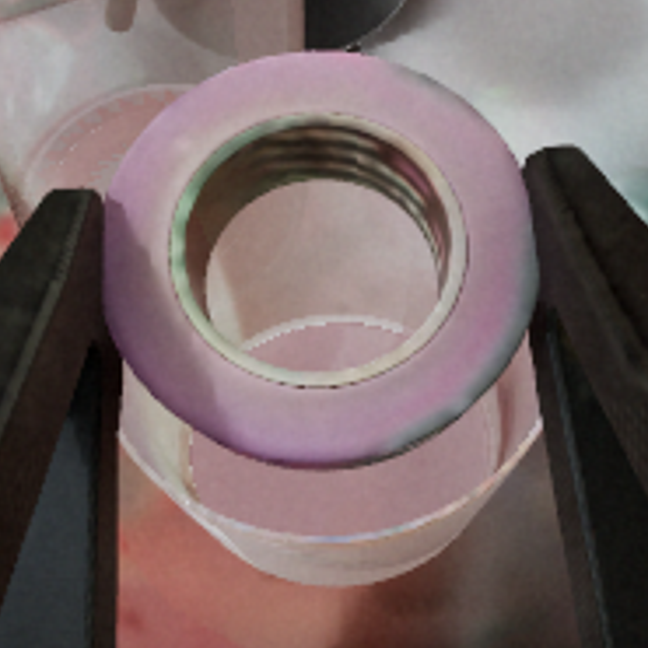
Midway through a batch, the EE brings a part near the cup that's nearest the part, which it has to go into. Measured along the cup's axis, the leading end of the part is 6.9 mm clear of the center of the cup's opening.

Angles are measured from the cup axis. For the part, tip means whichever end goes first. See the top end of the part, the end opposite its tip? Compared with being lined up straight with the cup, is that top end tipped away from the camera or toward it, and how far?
Toward the camera, 13 degrees.

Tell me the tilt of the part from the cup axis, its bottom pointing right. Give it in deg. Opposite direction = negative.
0
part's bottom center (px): [321, 284]
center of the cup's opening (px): [327, 318]
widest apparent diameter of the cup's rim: 467 px
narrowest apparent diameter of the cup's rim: 398 px
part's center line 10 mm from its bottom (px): [319, 262]
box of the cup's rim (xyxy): [96, 133, 561, 532]
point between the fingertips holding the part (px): [315, 209]
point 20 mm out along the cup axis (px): [321, 238]
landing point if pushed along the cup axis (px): [323, 309]
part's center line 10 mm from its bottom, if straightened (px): [318, 243]
